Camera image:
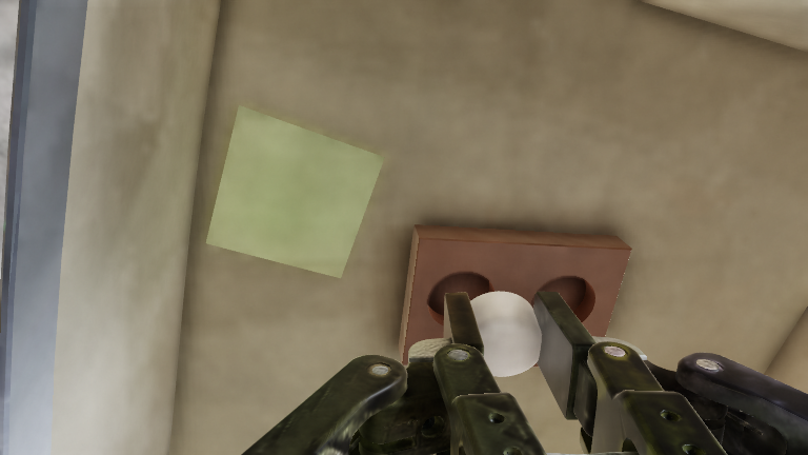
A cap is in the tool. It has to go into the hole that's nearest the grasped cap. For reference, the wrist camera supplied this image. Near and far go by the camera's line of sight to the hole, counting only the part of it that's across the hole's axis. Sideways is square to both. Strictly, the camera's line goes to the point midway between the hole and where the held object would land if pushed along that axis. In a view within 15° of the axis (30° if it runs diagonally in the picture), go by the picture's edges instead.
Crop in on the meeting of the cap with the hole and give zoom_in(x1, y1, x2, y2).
zoom_in(390, 170, 570, 350)
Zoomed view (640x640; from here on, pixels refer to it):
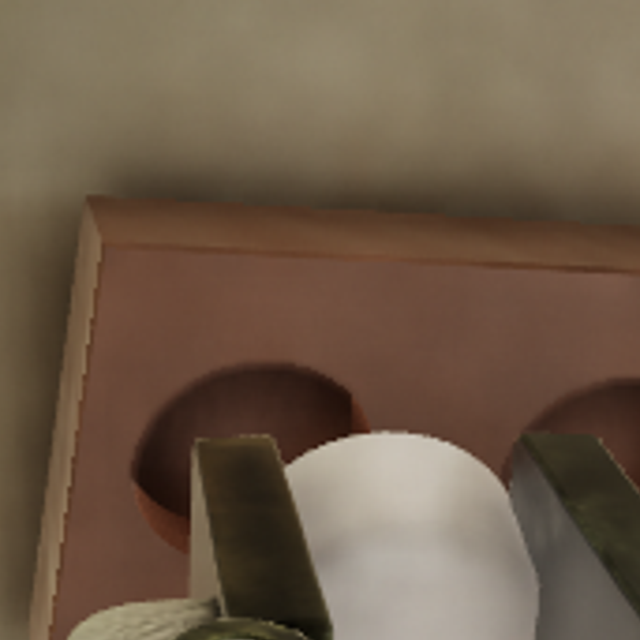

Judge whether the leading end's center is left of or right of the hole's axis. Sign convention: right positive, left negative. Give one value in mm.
+8.2

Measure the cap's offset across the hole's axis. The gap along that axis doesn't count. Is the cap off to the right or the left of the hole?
It's off to the right.

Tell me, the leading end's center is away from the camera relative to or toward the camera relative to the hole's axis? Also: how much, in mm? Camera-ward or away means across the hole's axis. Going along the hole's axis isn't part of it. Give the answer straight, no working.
Toward, 5.8 mm

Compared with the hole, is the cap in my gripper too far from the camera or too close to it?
It's too close to the camera.
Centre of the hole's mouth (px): (254, 466)
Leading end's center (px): (380, 539)
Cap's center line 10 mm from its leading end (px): (398, 609)
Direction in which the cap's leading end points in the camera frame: [0.01, -0.45, 0.89]
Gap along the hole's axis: 28.0 mm
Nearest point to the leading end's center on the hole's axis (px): (321, 622)
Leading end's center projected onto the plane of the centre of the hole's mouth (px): (304, 392)
